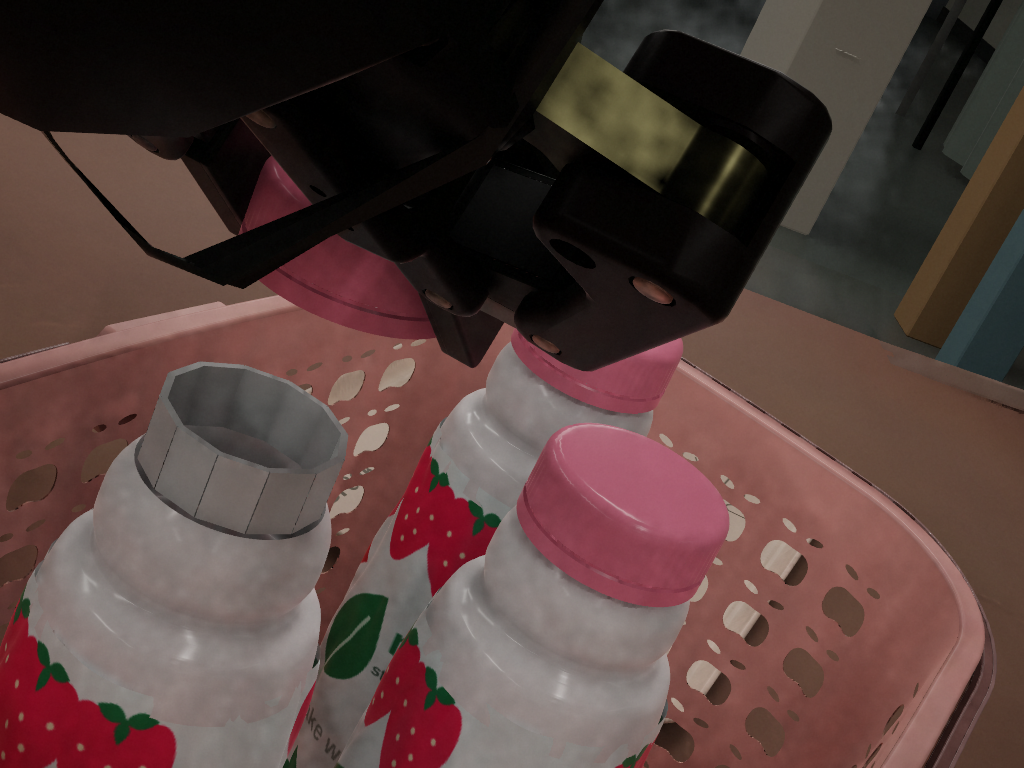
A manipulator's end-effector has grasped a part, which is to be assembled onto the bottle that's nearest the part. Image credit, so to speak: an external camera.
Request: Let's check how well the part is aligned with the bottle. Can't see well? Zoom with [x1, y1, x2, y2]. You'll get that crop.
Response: [10, 150, 470, 610]
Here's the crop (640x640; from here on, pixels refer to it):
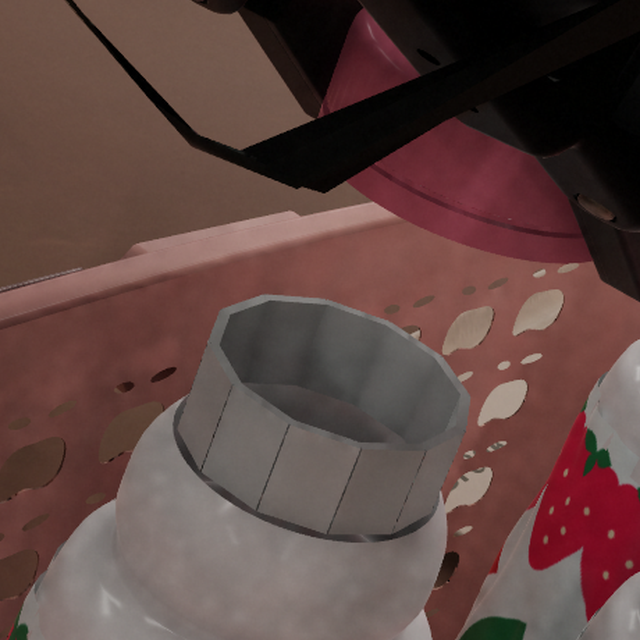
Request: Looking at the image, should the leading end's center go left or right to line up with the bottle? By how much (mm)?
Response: 6.3 mm left
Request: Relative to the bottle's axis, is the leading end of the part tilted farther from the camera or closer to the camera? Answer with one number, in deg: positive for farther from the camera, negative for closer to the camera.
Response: -1
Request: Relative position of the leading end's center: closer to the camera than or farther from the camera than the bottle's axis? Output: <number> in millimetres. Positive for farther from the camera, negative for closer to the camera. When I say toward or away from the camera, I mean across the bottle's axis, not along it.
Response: 5.6
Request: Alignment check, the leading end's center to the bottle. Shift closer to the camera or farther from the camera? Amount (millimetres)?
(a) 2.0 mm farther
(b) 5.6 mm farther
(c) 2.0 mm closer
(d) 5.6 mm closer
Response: d
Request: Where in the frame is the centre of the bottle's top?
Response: (342, 369)
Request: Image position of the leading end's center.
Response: (472, 178)
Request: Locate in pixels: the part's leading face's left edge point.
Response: (317, 119)
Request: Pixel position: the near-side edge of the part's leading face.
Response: (450, 239)
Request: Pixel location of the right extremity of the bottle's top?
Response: (471, 417)
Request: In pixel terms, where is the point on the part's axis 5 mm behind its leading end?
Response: (485, 143)
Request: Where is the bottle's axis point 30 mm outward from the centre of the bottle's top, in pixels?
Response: (421, 164)
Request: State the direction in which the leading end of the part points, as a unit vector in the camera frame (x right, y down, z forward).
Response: [-0.37, 0.84, 0.39]
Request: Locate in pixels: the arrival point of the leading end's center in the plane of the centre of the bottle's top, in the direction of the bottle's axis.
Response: (397, 367)
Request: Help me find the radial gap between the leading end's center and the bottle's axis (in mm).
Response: 8.5
